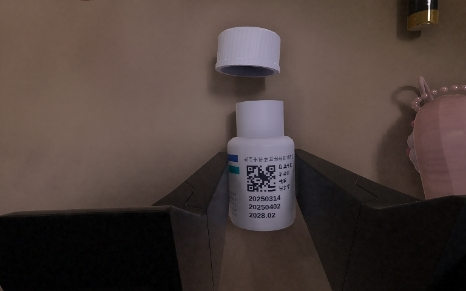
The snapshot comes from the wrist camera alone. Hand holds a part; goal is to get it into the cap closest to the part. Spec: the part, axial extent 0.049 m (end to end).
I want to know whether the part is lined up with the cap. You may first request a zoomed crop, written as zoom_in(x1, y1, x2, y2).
zoom_in(120, 0, 390, 270)
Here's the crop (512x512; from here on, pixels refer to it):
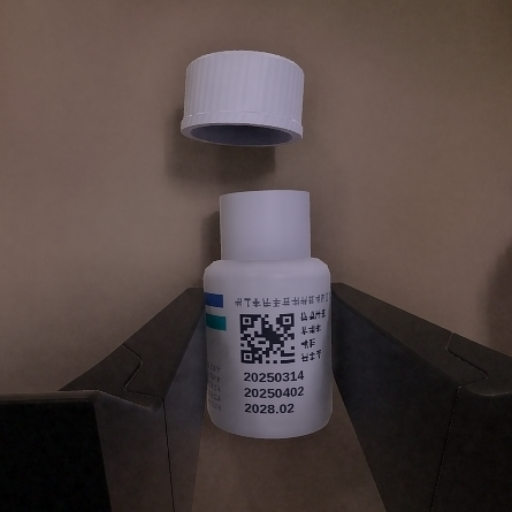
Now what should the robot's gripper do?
Swing the part's rear end 5 degrees left, pivoting on its leading end. Shift the part 0.0055 m left and 0.0028 m toward the camera. Then guide it straight in.
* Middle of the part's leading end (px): (263, 195)
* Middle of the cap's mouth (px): (241, 136)
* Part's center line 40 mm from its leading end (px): (268, 380)
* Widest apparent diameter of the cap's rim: 103 px
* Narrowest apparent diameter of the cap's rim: 20 px
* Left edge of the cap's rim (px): (189, 133)
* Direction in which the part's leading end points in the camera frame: [-0.03, -1.00, -0.07]
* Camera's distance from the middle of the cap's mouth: 10.4 cm
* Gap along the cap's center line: 0.0115 m
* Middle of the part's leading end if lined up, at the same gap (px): (237, 192)
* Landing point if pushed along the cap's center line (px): (267, 139)
